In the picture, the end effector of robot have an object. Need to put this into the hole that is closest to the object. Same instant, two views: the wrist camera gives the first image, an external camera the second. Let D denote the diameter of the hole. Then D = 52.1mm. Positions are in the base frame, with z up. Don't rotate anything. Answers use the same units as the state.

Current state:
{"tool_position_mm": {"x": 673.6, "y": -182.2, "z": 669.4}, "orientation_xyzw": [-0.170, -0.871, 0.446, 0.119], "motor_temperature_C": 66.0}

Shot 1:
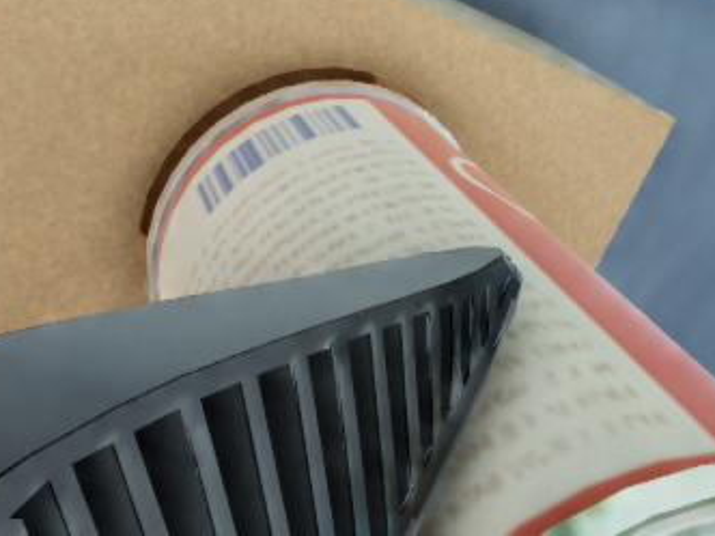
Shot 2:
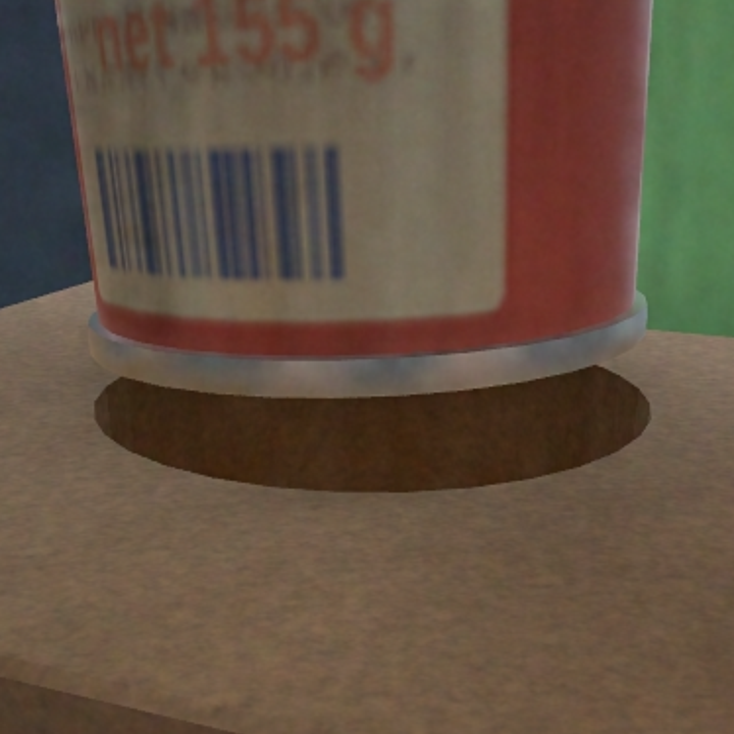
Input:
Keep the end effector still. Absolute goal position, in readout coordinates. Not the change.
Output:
{"x": 673.6, "y": -182.2, "z": 669.4}

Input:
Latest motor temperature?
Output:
66.0 C
